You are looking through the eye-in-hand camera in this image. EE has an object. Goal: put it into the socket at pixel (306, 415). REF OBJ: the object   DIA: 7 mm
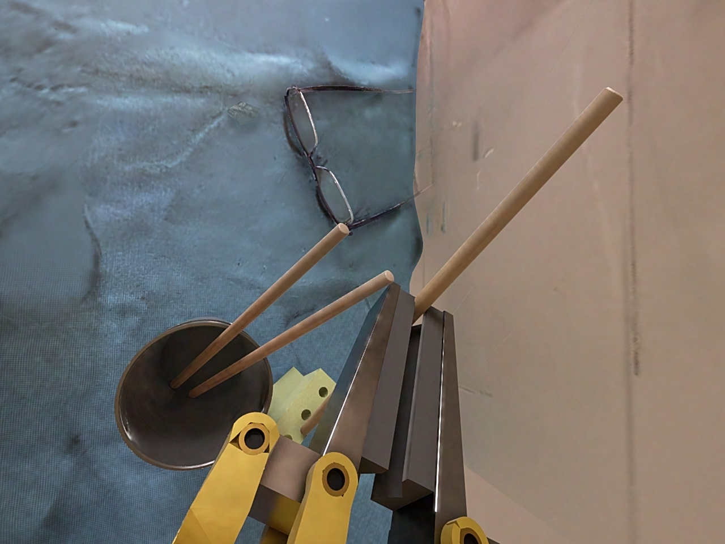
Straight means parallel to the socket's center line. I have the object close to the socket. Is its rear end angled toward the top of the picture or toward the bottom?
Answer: Top
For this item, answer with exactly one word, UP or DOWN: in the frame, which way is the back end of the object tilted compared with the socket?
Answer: UP
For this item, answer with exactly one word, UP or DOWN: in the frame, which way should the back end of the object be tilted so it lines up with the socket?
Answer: DOWN
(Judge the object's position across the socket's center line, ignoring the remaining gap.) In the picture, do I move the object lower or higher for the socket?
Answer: Move it higher in the picture.
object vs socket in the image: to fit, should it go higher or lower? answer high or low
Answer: high
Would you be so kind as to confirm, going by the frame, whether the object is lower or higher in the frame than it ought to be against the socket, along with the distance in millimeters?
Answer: Lower, 9.6 mm
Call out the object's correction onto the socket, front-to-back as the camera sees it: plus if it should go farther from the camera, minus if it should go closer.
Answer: +2.6 mm
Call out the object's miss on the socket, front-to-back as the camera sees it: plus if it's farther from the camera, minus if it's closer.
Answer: -2.6 mm
